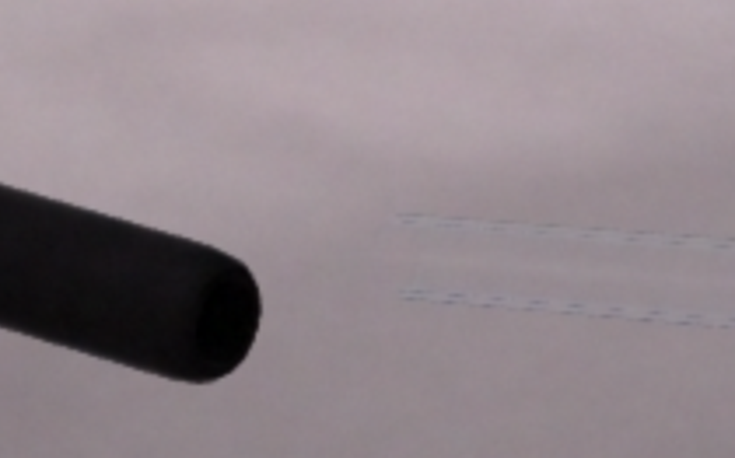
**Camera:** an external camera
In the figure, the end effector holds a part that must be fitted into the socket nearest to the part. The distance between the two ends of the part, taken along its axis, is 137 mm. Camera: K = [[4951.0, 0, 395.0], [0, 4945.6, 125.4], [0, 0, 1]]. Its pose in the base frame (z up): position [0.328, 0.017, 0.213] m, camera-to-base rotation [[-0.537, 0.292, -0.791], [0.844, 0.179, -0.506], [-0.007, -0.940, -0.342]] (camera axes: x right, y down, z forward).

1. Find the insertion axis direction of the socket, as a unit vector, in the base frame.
[-0.08, -1.00, 0.05]
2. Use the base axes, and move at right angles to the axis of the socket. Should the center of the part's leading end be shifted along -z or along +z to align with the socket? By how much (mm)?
-z, 7 mm
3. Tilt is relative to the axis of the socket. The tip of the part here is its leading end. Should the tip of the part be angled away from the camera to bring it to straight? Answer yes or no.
no
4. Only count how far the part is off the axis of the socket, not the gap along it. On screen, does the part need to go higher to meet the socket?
No
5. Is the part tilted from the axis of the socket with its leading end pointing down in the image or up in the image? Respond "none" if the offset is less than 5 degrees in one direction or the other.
Down
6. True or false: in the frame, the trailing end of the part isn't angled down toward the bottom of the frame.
True
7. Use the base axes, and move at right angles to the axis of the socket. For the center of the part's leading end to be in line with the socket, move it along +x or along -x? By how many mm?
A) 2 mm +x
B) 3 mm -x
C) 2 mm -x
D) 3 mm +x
D
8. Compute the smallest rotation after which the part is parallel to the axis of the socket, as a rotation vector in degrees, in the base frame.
[-11, 1, -2]
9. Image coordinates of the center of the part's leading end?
(395, 255)
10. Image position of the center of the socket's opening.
(222, 322)
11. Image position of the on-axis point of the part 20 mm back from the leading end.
(647, 276)
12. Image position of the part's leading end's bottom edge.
(387, 296)
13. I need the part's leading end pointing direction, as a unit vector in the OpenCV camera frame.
[-0.80, -0.05, 0.59]
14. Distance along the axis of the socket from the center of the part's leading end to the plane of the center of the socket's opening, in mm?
12 mm
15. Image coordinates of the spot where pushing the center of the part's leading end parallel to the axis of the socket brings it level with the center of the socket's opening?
(255, 209)
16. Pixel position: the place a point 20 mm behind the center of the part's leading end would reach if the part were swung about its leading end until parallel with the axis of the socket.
(643, 337)
